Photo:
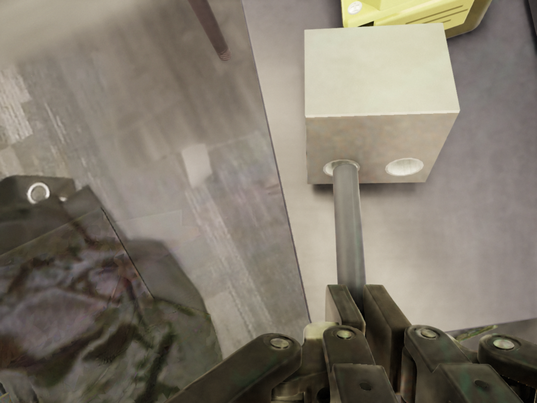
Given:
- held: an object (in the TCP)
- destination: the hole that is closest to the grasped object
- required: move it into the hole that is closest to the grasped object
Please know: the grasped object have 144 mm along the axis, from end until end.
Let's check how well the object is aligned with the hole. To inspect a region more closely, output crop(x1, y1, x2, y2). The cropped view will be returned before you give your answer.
crop(260, 120, 380, 240)
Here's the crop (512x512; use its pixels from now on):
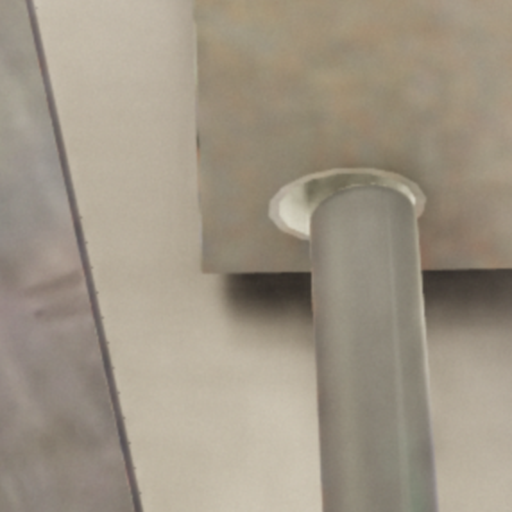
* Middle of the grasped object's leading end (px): (362, 202)
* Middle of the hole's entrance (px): (346, 207)
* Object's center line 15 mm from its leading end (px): (370, 327)
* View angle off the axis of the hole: 60.1°
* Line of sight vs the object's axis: 59.0°
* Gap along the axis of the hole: 0.001 m
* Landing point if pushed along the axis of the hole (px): (362, 198)
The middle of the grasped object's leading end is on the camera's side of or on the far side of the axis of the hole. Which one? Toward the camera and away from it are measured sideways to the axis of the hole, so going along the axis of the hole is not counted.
Camera's side
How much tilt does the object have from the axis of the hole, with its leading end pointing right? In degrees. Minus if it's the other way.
-0.6
